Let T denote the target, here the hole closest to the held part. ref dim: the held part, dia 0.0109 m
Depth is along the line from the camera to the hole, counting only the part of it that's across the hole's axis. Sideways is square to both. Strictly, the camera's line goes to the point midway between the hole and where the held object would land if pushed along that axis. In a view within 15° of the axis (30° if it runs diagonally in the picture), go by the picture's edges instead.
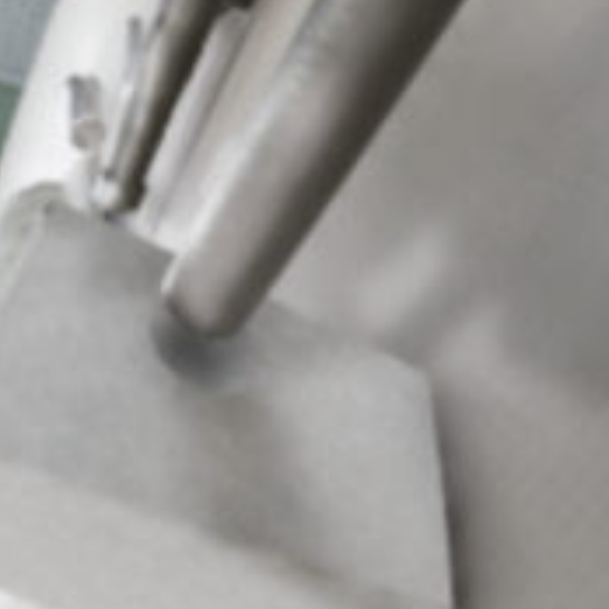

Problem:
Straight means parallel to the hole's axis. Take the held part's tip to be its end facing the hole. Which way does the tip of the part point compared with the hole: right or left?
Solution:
Right
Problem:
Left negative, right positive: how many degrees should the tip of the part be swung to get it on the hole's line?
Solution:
-3°
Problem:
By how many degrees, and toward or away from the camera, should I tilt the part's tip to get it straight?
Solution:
2 degrees, toward the camera.
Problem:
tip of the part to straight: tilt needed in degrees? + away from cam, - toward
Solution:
-2°
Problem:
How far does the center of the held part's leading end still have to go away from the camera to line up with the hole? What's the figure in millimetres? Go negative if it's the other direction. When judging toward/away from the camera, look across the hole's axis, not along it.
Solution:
1.7
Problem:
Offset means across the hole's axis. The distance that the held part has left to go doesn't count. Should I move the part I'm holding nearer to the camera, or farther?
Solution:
I should move it farther.
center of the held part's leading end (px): (203, 307)
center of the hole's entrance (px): (206, 341)
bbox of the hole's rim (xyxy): [149, 294, 260, 393]
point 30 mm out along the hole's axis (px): (344, 157)
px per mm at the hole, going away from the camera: 5.4
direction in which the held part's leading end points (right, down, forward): [-0.37, 0.61, 0.70]
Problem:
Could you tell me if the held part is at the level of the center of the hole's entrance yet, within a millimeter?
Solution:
no
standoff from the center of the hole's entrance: 5.6 mm
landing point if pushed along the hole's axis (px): (182, 336)
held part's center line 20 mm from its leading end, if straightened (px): (293, 179)
